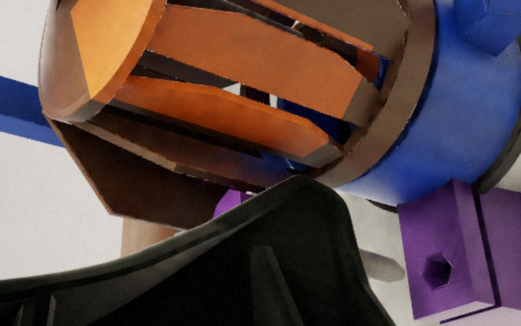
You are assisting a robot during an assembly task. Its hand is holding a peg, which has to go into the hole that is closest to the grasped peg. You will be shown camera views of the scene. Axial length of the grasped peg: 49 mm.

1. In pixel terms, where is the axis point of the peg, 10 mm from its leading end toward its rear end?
(369, 264)
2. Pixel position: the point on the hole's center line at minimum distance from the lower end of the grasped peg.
(405, 263)
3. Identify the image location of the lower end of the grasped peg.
(402, 274)
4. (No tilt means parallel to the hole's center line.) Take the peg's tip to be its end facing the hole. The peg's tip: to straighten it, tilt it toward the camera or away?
Away, by 8°.
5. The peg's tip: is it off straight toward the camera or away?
Toward, by 8°.
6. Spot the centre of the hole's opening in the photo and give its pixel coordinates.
(436, 270)
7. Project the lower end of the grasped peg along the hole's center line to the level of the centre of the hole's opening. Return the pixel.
(432, 281)
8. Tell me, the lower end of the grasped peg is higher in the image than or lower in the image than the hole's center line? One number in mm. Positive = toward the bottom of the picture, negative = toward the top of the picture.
2.7
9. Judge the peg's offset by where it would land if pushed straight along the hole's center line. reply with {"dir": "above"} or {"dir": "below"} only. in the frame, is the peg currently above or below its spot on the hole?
{"dir": "below"}
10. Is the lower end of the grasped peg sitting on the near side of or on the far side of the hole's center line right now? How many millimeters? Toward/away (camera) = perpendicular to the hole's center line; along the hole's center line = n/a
0.6 mm to the far side
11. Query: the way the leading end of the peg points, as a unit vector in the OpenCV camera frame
[0.85, 0.33, 0.40]
